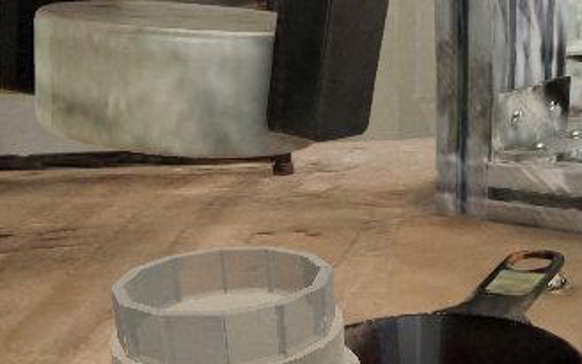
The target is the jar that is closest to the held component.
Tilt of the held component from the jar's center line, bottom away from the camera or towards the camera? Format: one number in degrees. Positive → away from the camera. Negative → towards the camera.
3
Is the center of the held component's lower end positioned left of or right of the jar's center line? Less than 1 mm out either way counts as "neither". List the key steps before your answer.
Bottom at (179, 128), jar at (221, 276)
Gap along the axis ≈ 24.0 mm
Pushed straight on, it lands at (197, 284)
Its miss has a component of 24.9 px left
Scale that way ≈ 6.33 px/mm
Offset = 24.9 / 6.33 = 3.9 mm
So: left
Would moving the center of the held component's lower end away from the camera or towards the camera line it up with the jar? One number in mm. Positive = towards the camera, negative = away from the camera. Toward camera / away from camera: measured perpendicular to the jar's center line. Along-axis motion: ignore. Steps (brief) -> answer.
Bottom at (179, 128), jar at (221, 276)
Gap along the axis ≈ 24.0 mm
Pushed straight on, it lands at (197, 284)
Its miss has a component of 4.7 px towards the camera
Scale that way ≈ 1.93 px/mm
Offset = 4.7 / 1.93 = 2.4 mm
So: -2.4
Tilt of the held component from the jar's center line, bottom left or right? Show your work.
Bottom at (179, 128)
10 mm back along its center line: (183, 57)
If it were straight, that would be at (171, 56)
The difference has a component of 11.4 px right
At about 7.05 px/mm, that's 11.4 / 7.05 = 1.6 mm
Its rear end leans asin(1.6 / 10) = 9° that way, so its bottom points left
So: left
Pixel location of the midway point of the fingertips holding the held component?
(178, 118)
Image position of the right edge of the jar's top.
(331, 265)
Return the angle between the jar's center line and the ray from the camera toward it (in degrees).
72°
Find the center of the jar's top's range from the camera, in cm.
14.3 cm
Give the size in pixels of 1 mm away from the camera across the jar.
1.9
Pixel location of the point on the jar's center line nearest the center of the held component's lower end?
(205, 123)
